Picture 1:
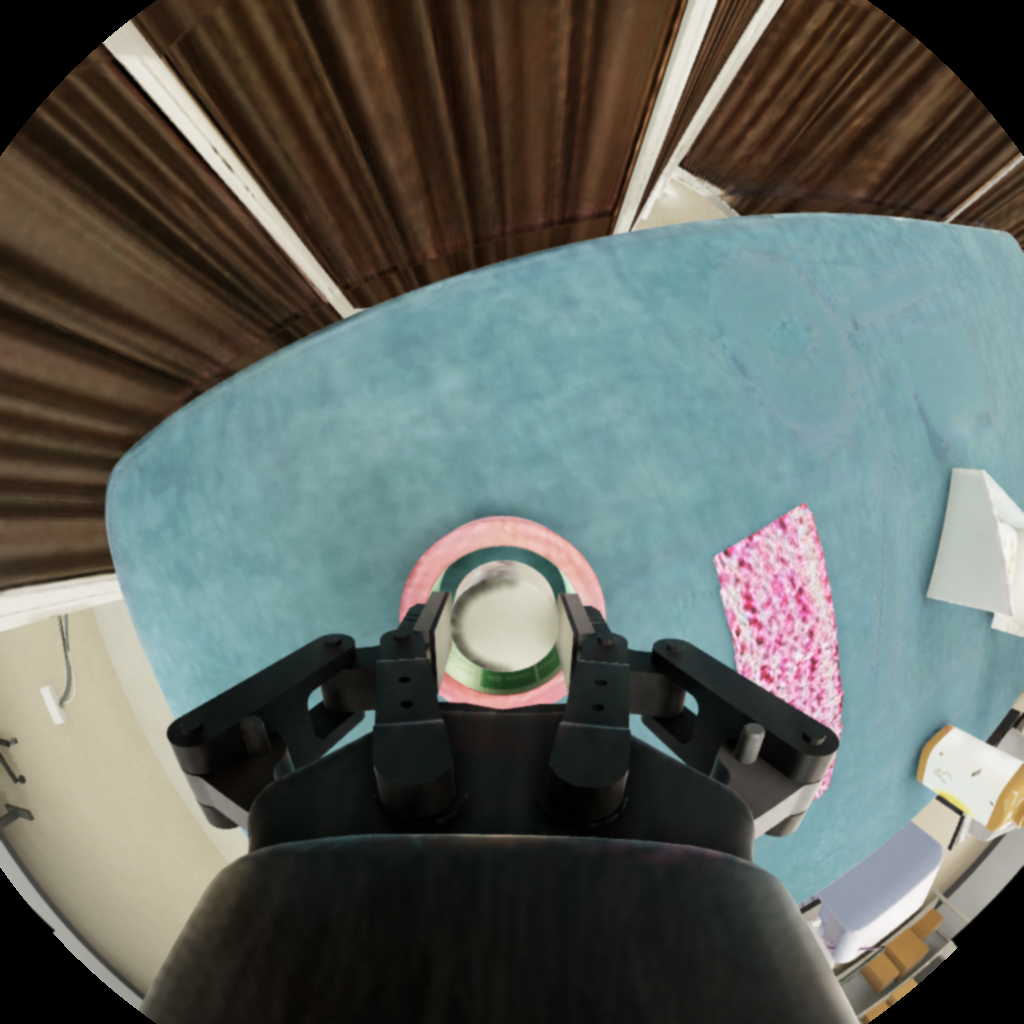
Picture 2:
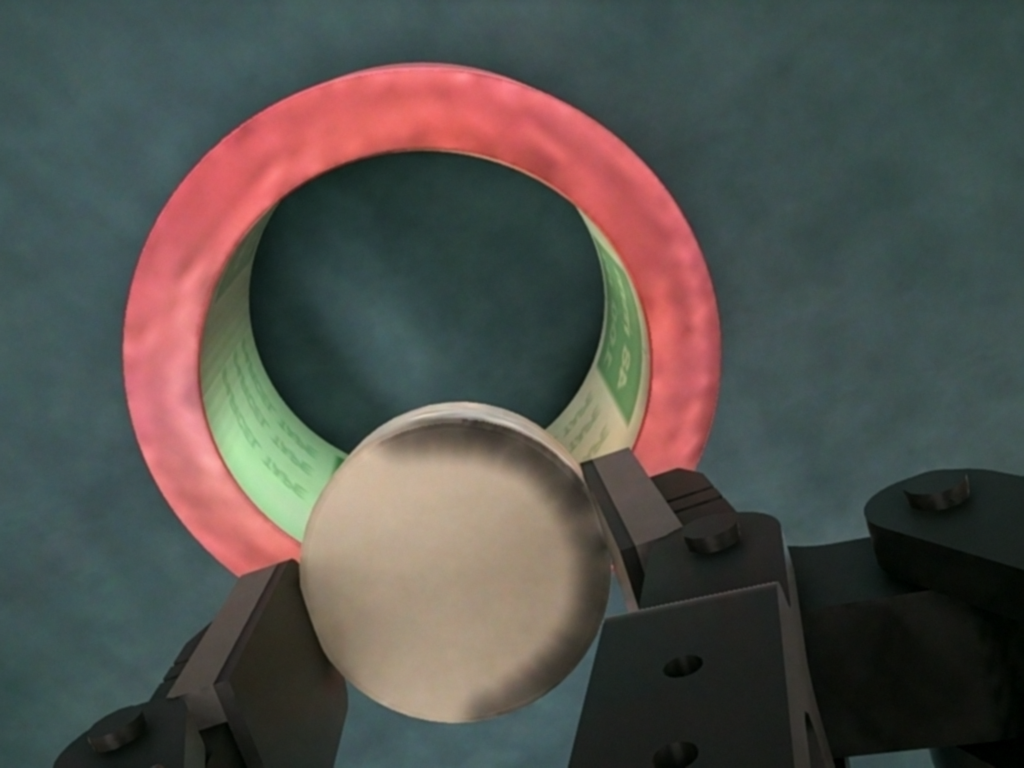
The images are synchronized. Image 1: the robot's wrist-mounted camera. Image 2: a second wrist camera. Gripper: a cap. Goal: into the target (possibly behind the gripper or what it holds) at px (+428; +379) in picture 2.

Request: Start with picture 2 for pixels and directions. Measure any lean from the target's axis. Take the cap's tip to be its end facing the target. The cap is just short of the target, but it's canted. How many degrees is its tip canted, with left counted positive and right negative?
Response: -3°
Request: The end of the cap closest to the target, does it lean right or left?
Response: It leans right.
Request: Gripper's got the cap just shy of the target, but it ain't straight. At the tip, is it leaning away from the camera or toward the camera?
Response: Away
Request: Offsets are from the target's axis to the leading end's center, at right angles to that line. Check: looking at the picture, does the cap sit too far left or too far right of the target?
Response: Too far right
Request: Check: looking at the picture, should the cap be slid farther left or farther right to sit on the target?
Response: Farther left
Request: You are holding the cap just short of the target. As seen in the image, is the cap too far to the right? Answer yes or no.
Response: Yes
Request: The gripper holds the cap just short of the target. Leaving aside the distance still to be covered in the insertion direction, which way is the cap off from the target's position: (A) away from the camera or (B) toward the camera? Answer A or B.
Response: A
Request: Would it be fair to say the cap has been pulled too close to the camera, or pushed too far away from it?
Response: pushed
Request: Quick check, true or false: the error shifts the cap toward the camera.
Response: False
